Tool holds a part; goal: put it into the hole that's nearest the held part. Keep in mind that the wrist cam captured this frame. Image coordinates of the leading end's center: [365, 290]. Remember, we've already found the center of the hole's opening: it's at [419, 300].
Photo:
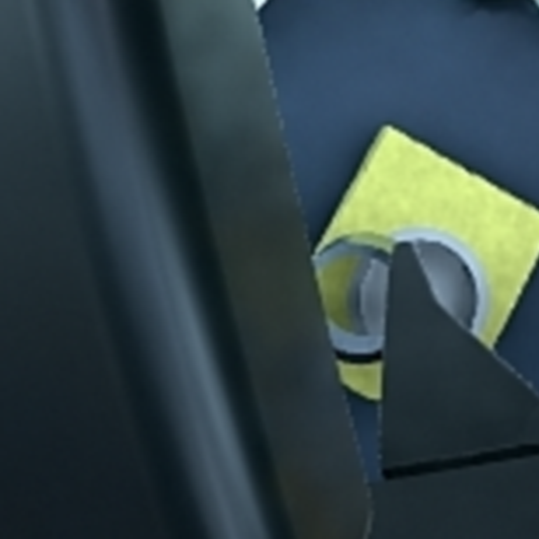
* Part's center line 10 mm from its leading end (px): [357, 303]
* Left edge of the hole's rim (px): [360, 300]
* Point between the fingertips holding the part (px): [350, 279]
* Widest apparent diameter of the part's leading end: 119 px
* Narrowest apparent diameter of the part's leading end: 113 px
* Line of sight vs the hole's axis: 13°
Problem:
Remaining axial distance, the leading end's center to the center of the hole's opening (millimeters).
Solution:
Unclear from nearly end-on: roughly 0 to 21 mm. A side view would help.
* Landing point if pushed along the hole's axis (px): [359, 288]
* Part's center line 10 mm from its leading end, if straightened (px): [374, 292]
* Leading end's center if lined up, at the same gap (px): [428, 302]
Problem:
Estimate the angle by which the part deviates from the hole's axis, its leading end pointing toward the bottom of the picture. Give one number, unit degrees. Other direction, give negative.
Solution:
-11
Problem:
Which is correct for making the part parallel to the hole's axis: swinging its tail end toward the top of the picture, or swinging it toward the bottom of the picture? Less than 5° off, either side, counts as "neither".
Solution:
Up
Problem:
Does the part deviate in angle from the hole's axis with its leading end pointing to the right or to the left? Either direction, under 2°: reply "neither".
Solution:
Right
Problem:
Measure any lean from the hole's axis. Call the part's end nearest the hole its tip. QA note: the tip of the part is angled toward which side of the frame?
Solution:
Right
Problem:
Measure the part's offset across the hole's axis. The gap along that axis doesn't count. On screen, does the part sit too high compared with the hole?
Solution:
Yes
